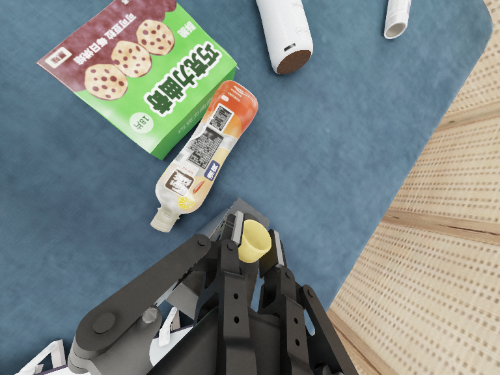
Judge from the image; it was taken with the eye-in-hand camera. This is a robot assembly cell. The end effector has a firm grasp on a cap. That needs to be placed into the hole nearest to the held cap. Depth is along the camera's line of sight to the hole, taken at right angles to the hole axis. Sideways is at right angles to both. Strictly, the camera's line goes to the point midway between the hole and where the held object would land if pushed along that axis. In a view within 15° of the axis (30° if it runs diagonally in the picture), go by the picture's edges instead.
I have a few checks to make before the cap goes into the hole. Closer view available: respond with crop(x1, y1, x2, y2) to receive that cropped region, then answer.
crop(190, 200, 290, 300)
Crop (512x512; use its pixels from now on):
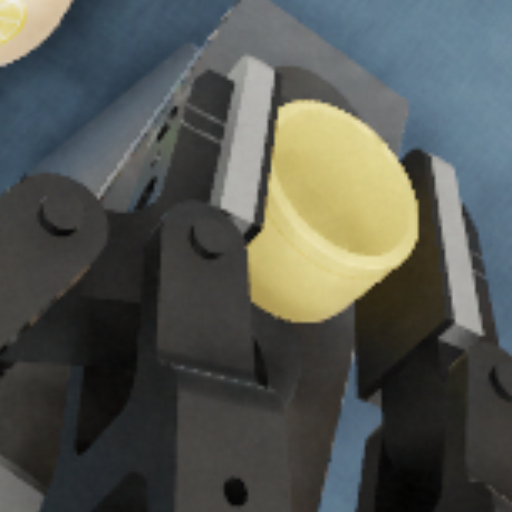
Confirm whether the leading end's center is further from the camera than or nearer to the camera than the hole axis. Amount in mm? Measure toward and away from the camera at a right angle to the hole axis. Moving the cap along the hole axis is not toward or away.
5 mm further
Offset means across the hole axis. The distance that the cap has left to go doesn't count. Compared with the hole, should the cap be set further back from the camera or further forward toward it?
Further forward
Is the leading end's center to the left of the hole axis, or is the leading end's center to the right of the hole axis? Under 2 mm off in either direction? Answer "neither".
Left
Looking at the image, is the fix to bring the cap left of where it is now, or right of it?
The fix is to bring it right.
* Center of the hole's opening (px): (226,333)
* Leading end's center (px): (281,238)
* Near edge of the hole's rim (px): (171,390)
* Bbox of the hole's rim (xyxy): [145, 252, 300, 428]
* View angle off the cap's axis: 46°
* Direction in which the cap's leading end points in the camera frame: [-0.54, 0.69, 0.48]
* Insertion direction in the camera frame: [-0.55, 0.71, 0.43]
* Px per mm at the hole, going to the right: 5.9
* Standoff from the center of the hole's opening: 20 mm
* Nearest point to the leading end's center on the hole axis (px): (286,273)
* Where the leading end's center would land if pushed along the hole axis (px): (223,298)
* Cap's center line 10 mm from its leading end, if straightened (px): (313,205)
